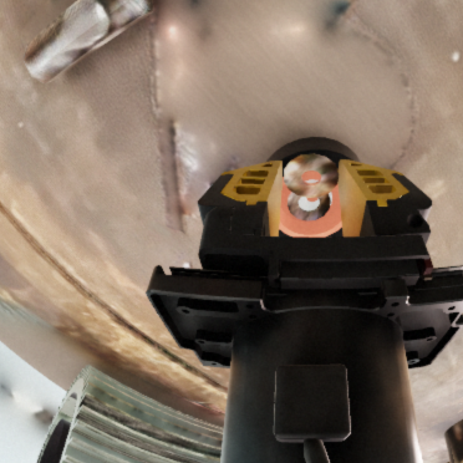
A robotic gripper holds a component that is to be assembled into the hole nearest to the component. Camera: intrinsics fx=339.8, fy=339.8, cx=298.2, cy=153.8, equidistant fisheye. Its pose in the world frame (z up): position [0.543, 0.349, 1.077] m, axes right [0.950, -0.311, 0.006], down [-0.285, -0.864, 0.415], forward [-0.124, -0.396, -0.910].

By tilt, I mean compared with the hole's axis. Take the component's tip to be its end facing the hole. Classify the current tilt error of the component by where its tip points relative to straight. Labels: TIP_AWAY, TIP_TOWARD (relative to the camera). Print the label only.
TIP_TOWARD

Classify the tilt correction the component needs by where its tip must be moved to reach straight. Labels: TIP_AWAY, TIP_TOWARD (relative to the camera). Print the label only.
TIP_AWAY

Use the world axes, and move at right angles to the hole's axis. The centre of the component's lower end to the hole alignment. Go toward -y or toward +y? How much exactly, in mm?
-y, 21.3 mm

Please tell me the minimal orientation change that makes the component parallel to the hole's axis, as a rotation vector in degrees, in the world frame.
[-12, 4, 0]

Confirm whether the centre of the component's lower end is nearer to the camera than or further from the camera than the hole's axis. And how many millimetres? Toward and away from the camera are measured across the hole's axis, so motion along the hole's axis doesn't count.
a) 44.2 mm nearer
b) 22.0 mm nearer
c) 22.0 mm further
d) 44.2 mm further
b

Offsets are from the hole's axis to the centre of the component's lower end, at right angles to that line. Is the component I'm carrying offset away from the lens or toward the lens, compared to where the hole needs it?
It's offset toward the lens.

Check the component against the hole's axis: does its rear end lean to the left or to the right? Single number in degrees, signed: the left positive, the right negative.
2

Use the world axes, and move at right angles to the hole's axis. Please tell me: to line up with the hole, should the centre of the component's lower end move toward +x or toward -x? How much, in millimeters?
-x, 5.7 mm

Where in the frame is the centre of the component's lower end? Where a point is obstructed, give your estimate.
(311, 175)

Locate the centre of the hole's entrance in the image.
(312, 205)

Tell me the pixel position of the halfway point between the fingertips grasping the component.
(311, 171)

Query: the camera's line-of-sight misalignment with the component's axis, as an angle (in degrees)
40°

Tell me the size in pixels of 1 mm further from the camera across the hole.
1.4

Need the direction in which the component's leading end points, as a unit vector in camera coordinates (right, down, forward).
[0.00, -0.60, 0.80]

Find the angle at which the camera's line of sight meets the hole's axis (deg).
33°

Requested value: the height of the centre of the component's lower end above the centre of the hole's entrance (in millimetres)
4.2 mm

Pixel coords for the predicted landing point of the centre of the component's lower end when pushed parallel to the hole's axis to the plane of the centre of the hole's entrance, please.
(310, 171)
